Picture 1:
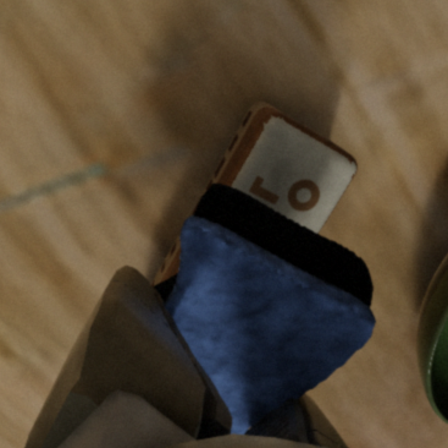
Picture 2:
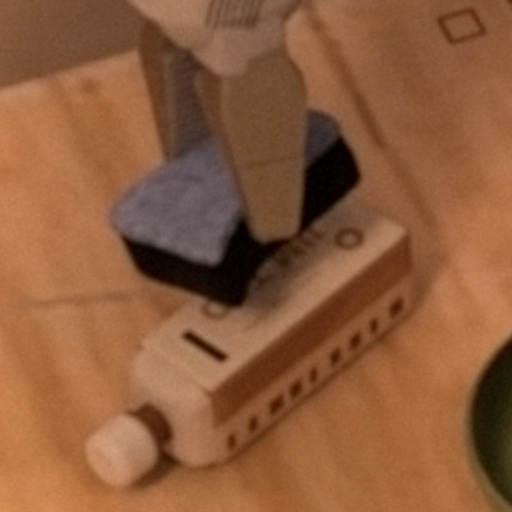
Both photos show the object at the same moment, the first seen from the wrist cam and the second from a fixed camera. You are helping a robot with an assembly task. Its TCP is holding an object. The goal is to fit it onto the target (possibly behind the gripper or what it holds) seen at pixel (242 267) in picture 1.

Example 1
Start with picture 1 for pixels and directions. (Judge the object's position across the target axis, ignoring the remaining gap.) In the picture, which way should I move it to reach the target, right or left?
right
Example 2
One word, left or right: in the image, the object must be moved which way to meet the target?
right
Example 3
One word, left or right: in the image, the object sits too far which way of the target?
left
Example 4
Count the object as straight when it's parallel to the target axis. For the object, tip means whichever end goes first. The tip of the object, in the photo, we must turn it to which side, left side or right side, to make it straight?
left
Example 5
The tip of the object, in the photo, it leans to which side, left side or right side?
right
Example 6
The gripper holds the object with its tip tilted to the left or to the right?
The tip is tilted to the right.
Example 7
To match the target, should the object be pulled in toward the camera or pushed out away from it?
Pushed out
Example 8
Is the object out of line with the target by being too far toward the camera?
Yes
